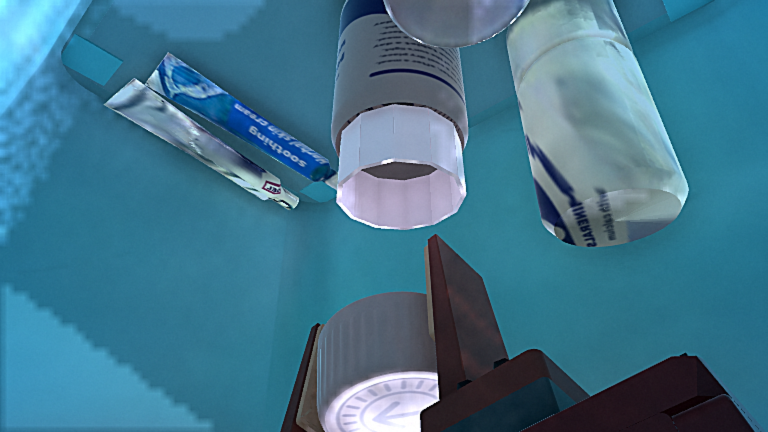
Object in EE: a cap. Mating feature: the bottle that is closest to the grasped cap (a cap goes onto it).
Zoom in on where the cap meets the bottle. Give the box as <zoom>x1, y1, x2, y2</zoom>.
<zoom>220, 20, 610, 410</zoom>
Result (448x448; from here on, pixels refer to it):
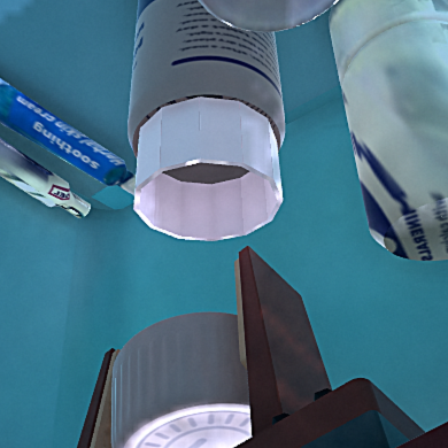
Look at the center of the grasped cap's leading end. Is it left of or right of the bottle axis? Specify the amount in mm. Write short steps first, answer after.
Leading end at (199, 370), bottle at (207, 204)
Gap along the axis ≈ 39.0 mm
Pushed straight on, it lands at (198, 243)
Its miss has a component of 9.1 px left
Scale that way ≈ 3.44 px/mm
Offset = 9.1 / 3.44 = 2.6 mm
So: Left, 2.6 mm
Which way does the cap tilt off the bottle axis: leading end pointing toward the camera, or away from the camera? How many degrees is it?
Away, 21°
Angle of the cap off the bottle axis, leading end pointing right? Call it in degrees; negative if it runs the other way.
-6
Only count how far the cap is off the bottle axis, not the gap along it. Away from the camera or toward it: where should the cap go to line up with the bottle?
Toward it
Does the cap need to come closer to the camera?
Yes.
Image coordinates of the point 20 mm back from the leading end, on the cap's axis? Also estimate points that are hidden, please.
(207, 439)
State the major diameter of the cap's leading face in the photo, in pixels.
173 px
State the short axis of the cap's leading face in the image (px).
105 px
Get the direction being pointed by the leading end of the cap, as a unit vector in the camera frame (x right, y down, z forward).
[-0.09, -0.61, 0.78]
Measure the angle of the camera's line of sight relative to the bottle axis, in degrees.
57°
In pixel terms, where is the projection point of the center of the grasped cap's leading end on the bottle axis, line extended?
(209, 344)
